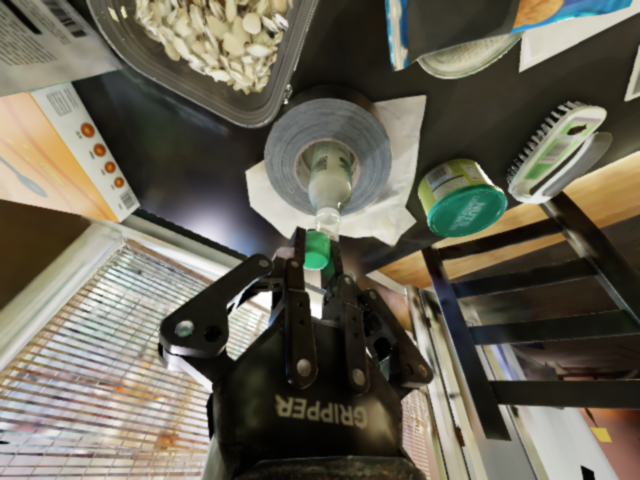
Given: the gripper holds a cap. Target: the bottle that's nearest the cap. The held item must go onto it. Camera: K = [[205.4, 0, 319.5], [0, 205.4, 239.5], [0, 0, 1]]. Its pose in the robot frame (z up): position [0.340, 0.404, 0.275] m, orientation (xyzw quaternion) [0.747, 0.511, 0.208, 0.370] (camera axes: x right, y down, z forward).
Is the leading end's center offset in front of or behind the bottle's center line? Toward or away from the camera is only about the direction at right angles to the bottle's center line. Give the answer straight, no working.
In front
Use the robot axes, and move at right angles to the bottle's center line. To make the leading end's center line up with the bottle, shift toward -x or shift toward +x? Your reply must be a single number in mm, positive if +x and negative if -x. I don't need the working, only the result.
8
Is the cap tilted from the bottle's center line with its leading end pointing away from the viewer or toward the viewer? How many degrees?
0°
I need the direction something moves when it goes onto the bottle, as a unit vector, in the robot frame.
[0.00, 0.00, -1.00]
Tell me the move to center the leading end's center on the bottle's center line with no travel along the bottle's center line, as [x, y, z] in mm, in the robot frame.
[8.0, 7.1, 0.0]
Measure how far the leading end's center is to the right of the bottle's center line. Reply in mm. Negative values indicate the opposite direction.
-10
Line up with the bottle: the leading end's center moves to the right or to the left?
Right
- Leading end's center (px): (314, 240)
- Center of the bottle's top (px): (326, 240)
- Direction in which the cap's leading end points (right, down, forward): [0.07, -0.77, 0.64]
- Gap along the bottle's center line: 5 mm
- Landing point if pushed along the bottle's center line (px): (315, 236)
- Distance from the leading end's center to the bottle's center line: 11 mm
